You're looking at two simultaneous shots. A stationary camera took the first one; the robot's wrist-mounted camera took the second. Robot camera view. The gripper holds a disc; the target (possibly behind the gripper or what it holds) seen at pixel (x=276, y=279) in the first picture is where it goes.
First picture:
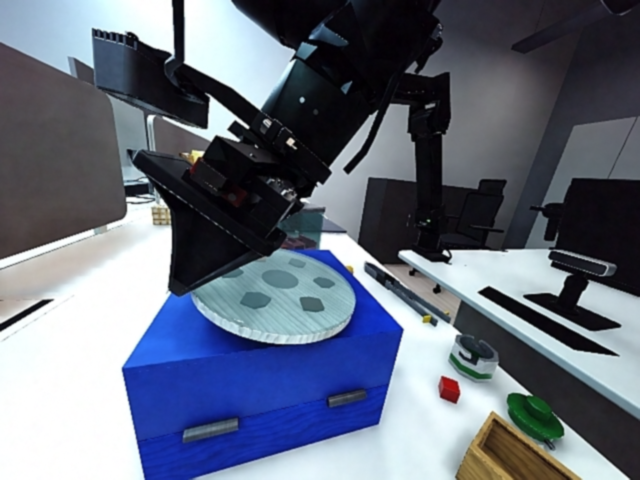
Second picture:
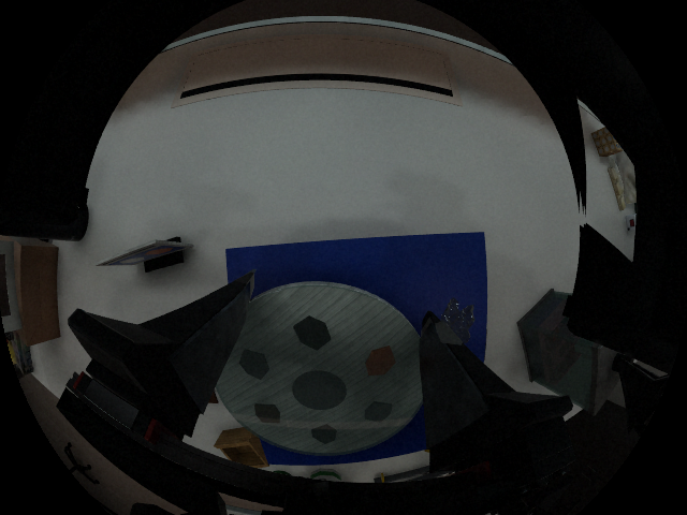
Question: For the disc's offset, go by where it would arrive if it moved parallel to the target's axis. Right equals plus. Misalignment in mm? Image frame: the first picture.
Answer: 2.3 mm

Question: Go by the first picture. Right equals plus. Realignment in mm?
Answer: -2.3 mm

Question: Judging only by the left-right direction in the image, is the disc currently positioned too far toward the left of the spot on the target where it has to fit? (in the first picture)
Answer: No

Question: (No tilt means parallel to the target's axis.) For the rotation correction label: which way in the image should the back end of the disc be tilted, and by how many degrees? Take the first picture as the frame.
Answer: Left, 9°

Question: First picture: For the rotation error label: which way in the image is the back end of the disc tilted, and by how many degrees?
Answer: Right, 9°

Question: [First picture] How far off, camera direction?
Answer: 32.9 mm too close to the camera.

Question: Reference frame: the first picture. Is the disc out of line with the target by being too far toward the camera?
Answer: Yes

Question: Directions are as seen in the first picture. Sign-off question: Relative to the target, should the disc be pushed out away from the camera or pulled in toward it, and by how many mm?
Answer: Out away from the camera, 32.9 mm
